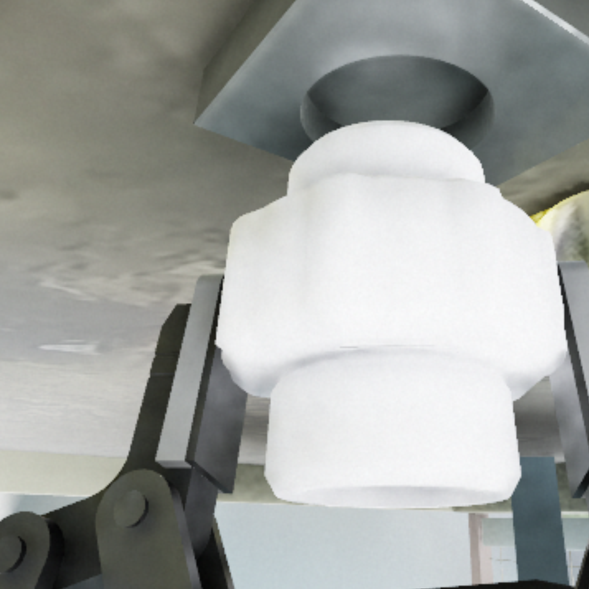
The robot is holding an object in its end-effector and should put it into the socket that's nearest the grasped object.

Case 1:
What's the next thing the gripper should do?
Swing the object's back end 4° away from the camera, pivoting on its leading end. Move the object 3 mm right and 2 mm toward the camera. Then slide it straight in.
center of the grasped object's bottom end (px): (385, 175)
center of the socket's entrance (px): (396, 120)
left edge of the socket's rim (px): (300, 120)
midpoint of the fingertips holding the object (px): (390, 294)
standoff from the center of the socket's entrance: 14 mm
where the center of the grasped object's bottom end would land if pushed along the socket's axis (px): (385, 125)
